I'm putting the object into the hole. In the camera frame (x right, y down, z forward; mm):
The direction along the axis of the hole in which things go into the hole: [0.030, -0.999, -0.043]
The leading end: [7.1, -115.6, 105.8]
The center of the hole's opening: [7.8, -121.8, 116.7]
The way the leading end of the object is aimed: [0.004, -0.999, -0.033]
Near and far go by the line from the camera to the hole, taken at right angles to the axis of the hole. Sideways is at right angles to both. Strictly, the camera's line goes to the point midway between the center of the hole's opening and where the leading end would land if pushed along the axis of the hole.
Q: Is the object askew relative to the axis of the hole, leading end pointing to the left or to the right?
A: Left
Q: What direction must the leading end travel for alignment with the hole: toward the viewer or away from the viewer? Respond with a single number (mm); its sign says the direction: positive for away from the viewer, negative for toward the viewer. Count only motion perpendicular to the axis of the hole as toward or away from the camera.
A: 11.2
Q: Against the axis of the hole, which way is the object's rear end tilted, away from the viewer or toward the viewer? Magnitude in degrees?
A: Toward, 1 degree
